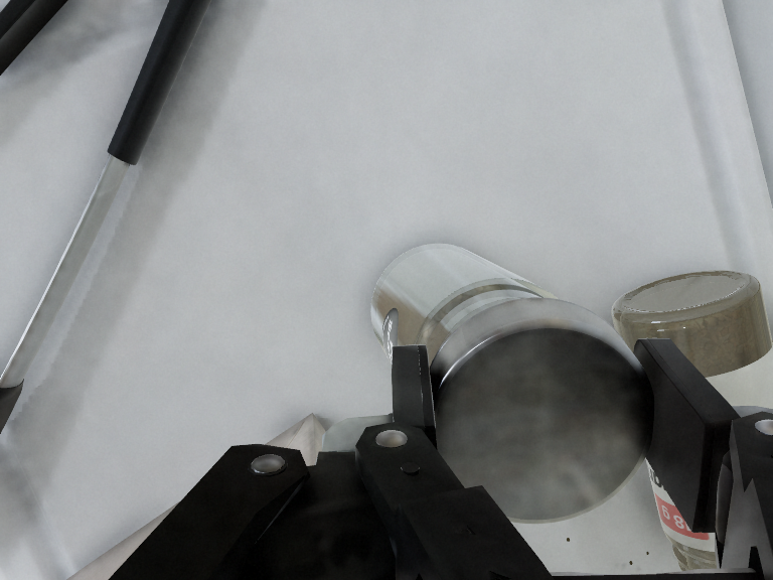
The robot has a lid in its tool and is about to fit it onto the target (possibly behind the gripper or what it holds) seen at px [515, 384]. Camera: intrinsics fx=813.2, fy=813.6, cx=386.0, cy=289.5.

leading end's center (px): (530, 398)
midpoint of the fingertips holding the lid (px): (527, 383)
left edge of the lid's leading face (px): (422, 396)
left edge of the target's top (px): (427, 388)
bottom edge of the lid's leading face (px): (524, 492)
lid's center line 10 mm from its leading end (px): (539, 420)
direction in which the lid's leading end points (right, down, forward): [-0.01, -0.32, 0.95]
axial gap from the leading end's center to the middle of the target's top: 9.4 mm
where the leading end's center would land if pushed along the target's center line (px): (516, 385)

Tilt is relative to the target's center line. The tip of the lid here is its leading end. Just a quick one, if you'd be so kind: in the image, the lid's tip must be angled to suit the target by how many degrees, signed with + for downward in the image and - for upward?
+9°

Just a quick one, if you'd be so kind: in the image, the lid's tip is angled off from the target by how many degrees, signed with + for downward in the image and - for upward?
-9°

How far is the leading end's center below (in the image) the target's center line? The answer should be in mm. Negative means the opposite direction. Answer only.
0.2
